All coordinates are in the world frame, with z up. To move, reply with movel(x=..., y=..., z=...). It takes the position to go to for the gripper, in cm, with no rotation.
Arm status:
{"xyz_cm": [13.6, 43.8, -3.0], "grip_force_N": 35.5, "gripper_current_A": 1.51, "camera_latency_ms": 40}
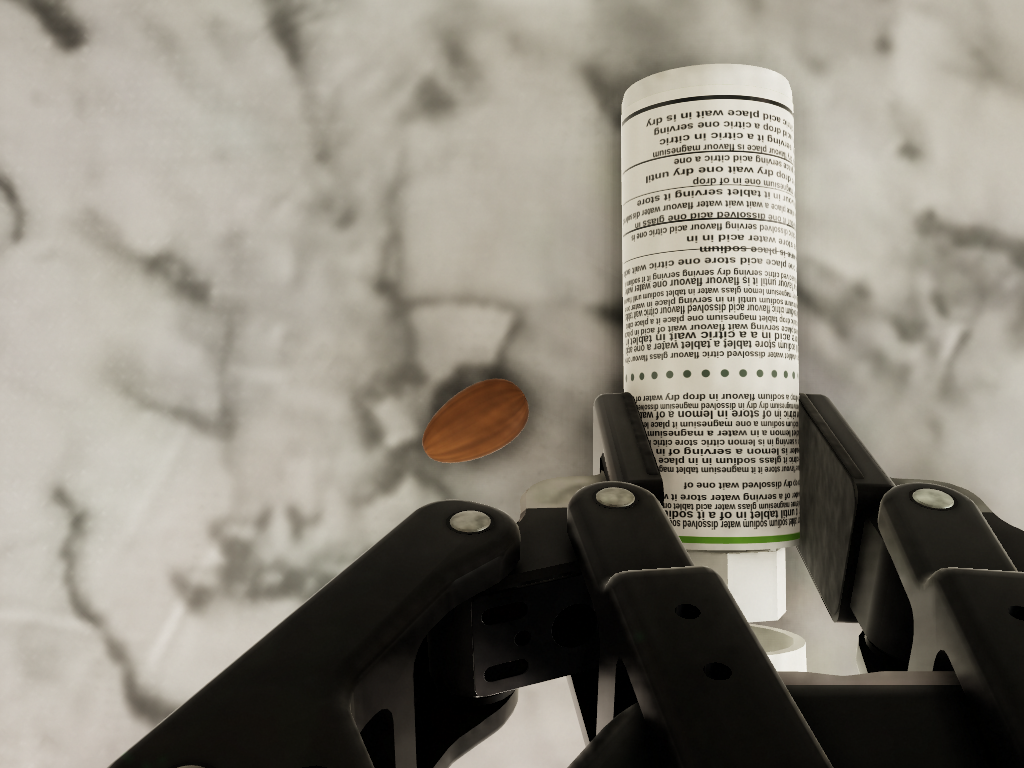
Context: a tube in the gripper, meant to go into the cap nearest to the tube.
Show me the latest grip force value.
35.5 N
